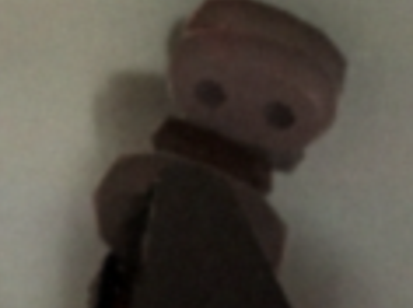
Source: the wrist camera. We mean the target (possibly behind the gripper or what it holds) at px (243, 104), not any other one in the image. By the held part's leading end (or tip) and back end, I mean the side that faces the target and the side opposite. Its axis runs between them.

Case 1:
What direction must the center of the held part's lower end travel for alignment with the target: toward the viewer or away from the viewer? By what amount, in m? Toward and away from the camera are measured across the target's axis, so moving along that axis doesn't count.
0.000 m

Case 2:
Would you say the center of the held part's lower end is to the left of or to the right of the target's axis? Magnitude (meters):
0.000 m

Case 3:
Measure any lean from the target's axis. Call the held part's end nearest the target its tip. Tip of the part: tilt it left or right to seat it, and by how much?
Right by 3°

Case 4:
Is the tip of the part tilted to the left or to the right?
The tip is tilted to the left.
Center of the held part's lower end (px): (197, 203)
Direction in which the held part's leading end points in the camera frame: [0.29, -0.47, 0.83]
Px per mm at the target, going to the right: 8.1
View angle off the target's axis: 41°
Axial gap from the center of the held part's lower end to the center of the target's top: 0.019 m
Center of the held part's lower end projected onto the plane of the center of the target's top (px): (245, 106)
